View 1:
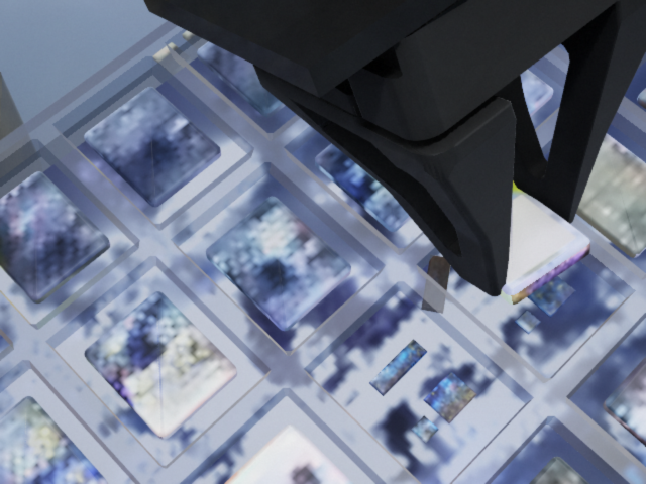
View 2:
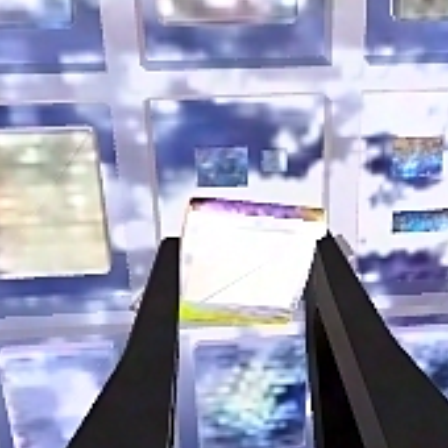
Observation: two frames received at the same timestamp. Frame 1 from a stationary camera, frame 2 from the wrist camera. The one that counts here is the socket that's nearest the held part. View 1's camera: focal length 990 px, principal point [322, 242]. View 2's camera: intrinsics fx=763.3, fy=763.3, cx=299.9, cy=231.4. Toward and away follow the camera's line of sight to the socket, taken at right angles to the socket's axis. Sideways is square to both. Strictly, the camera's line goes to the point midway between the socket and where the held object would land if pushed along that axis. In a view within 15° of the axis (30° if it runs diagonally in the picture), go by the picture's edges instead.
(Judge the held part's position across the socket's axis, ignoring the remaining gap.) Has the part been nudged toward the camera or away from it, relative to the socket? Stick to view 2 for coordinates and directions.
Away from it

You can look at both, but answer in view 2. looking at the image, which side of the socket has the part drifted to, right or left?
left

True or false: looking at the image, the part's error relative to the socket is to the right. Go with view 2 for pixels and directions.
False

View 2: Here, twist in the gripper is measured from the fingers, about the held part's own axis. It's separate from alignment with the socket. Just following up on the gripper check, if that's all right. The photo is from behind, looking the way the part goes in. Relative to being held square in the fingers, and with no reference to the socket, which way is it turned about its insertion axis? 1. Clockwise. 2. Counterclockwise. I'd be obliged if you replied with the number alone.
1

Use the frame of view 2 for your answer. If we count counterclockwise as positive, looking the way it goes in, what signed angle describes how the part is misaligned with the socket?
-11°

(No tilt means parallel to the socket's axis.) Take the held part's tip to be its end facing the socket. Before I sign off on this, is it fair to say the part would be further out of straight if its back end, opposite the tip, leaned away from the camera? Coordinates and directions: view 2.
Yes

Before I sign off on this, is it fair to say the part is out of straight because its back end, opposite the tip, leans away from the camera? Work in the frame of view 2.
Yes
